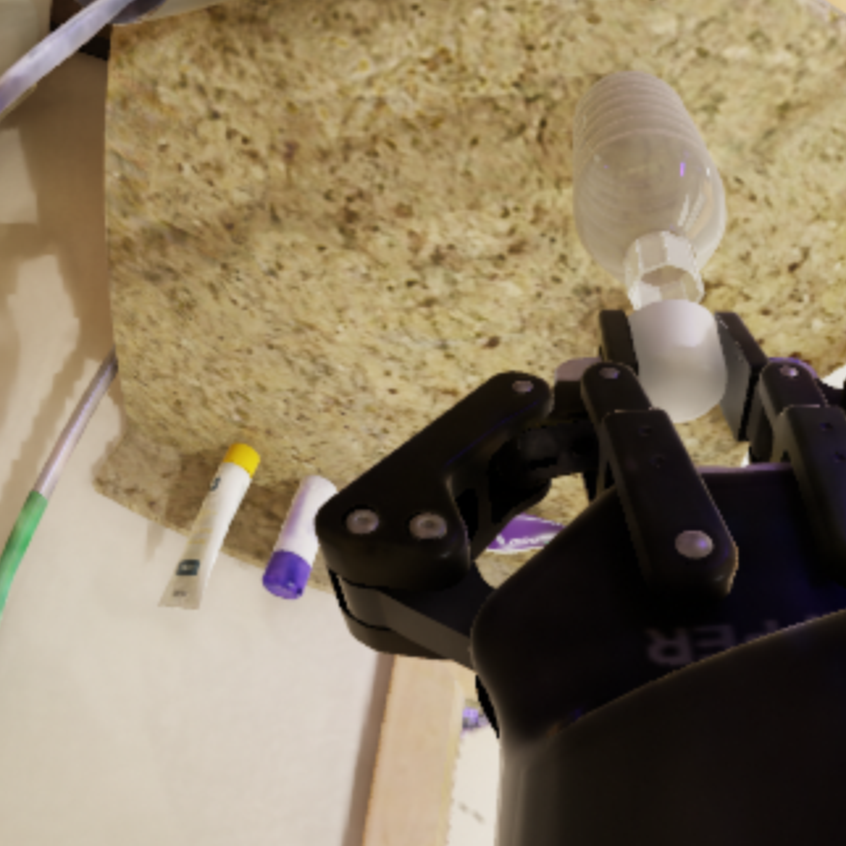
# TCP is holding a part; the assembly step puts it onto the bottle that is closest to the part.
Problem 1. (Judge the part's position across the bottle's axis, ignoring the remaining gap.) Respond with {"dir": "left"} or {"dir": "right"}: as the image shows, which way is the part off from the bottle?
{"dir": "left"}
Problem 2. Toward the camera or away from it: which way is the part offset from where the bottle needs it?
Away
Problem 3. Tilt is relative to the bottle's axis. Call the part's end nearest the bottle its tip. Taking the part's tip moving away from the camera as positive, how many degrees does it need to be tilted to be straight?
7°
